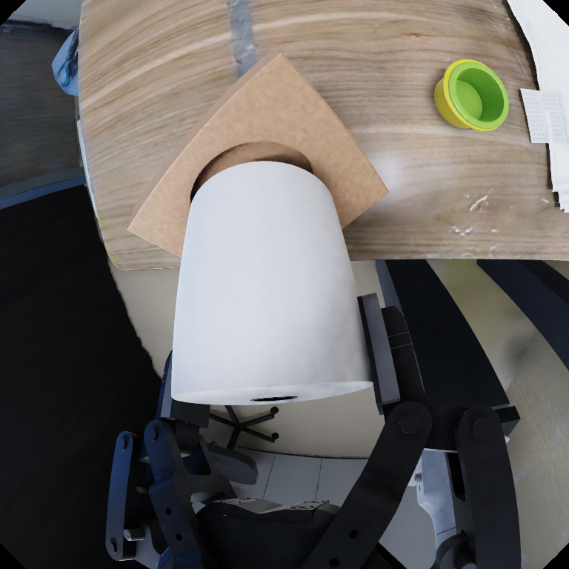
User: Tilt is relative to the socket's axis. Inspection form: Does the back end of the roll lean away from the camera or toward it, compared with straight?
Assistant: The back end leans 10° away from the camera.
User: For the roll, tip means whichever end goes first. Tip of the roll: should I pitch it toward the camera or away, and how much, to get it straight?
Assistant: Away, 10°
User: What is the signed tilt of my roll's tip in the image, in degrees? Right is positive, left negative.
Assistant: 11°
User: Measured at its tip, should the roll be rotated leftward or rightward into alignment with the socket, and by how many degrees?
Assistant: Leftward, 11°
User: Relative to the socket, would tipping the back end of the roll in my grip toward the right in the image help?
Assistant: Yes
